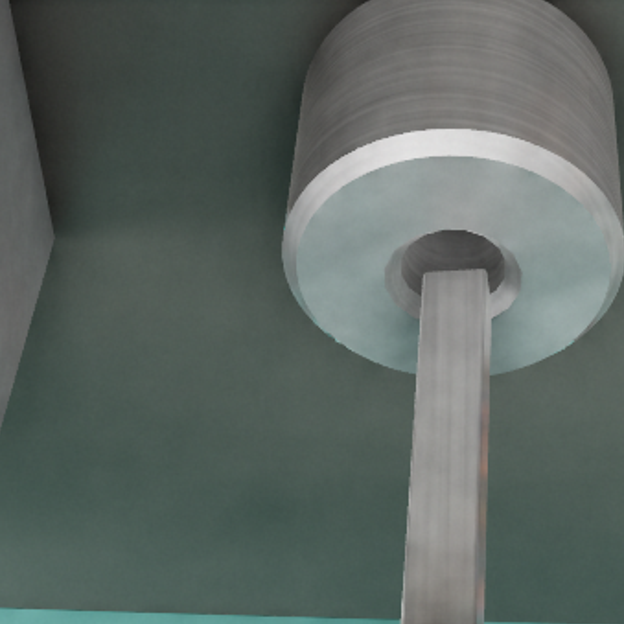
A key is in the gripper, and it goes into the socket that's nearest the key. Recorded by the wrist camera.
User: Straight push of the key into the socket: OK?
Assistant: Yes. It's lined up and straight, so guide it straight in.
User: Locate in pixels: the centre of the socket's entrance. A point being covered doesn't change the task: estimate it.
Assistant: (452, 280)
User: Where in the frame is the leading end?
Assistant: (458, 289)
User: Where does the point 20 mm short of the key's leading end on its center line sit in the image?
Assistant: (452, 417)
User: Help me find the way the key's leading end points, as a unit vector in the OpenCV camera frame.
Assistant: [0.04, -0.87, 0.50]
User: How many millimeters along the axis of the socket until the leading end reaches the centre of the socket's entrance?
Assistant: 1 mm
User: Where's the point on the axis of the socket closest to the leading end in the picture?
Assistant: (452, 287)
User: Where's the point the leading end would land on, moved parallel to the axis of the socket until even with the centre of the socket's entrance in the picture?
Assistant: (458, 281)
